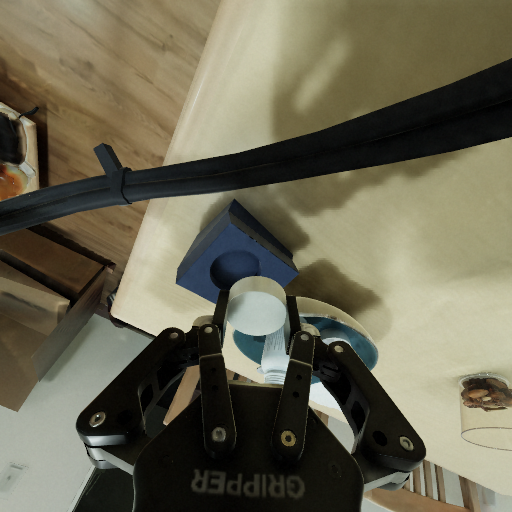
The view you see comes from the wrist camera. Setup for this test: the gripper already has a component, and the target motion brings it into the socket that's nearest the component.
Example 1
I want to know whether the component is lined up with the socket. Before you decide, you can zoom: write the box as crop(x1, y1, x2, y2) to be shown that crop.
crop(190, 230, 310, 350)
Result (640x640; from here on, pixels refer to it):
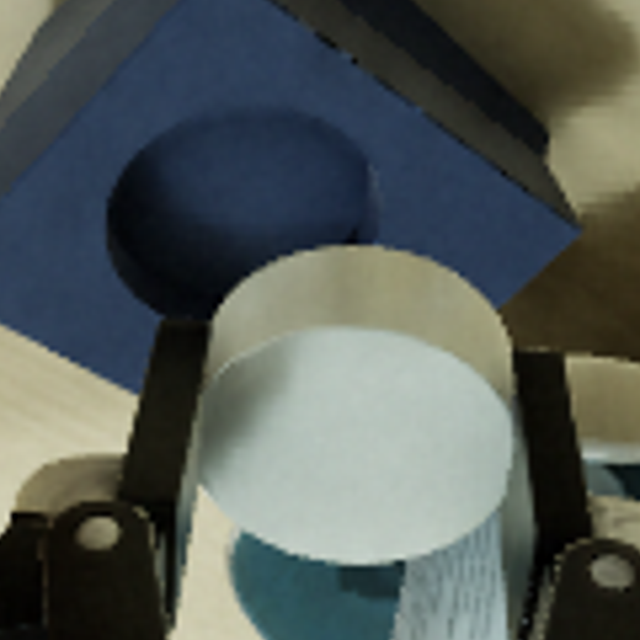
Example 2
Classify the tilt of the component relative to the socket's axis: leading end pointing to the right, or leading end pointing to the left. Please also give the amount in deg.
right, 13°
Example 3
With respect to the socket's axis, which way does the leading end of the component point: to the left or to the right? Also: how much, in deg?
right, 13°
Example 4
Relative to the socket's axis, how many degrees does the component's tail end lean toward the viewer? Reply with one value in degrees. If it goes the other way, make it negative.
3
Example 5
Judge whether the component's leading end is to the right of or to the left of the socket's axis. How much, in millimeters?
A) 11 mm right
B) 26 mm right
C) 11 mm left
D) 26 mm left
A
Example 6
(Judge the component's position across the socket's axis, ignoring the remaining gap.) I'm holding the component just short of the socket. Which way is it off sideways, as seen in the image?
Right.
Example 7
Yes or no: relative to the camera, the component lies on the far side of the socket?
Yes
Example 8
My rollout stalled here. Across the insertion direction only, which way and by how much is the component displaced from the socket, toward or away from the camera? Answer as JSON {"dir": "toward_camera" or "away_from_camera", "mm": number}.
{"dir": "away_from_camera", "mm": 3}
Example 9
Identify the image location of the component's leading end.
(357, 368)
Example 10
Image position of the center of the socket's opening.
(246, 224)
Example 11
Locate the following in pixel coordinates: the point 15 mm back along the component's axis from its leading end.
(353, 445)
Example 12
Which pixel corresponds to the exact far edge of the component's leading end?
(379, 477)
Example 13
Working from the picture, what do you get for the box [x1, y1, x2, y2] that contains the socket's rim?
[105, 105, 382, 330]
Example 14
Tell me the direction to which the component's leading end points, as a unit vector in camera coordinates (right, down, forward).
[0.04, -0.54, 0.84]
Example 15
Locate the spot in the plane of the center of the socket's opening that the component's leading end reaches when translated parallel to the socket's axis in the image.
(317, 221)
